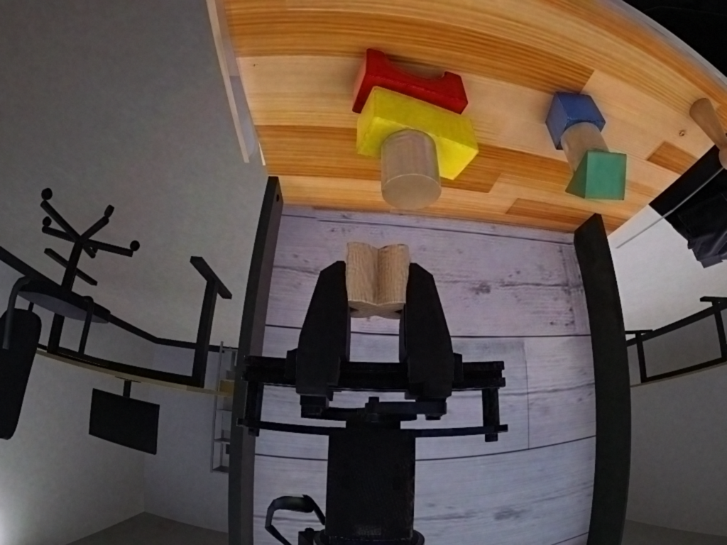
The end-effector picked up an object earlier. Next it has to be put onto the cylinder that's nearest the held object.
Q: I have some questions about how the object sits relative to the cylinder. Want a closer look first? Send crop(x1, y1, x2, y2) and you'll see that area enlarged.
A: crop(270, 130, 470, 330)
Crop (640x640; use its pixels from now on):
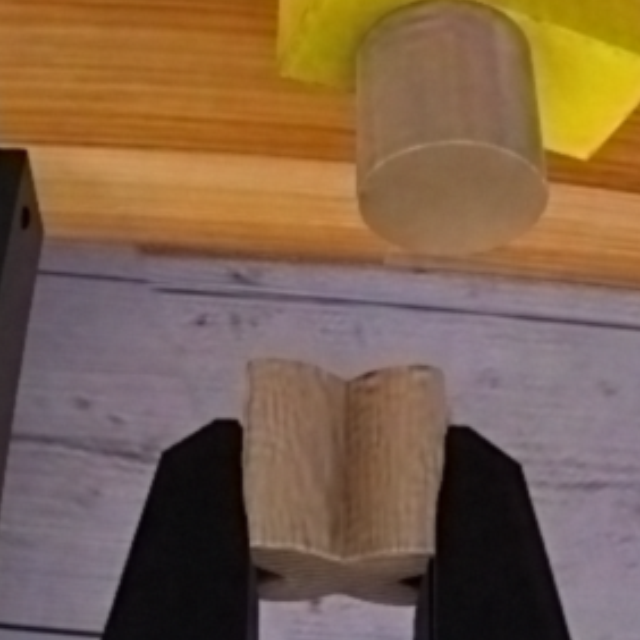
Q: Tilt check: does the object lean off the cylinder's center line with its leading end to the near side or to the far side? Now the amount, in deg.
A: 0°
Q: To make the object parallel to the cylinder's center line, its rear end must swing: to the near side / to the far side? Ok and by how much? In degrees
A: 0°
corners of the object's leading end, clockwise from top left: (245, 356), (447, 362), (427, 443), (255, 438)
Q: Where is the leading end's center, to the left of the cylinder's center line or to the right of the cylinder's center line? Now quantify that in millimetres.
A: left, 15.8 mm
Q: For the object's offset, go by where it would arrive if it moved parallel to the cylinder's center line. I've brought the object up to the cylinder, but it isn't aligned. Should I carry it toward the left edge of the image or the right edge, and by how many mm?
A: The right edge, 15.8 mm
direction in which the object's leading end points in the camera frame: [0.04, -0.92, 0.38]
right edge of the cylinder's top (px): (549, 203)
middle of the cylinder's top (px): (452, 203)
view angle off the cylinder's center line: 54°
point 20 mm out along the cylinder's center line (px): (458, 320)
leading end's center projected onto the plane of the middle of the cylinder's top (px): (346, 210)
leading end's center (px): (343, 403)
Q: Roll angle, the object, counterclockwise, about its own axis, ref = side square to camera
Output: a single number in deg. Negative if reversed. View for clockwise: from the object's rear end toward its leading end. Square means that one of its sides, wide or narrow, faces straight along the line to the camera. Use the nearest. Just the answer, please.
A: -1
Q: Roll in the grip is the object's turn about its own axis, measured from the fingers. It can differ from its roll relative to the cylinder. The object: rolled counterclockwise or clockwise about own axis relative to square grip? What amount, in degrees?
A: 0°
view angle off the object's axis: 65°
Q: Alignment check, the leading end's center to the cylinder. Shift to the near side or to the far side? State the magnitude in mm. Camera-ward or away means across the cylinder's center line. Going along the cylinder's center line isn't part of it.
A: near side, 1.5 mm
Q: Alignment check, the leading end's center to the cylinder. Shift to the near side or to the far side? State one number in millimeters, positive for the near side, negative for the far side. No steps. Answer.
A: 1.5
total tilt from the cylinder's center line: 0°
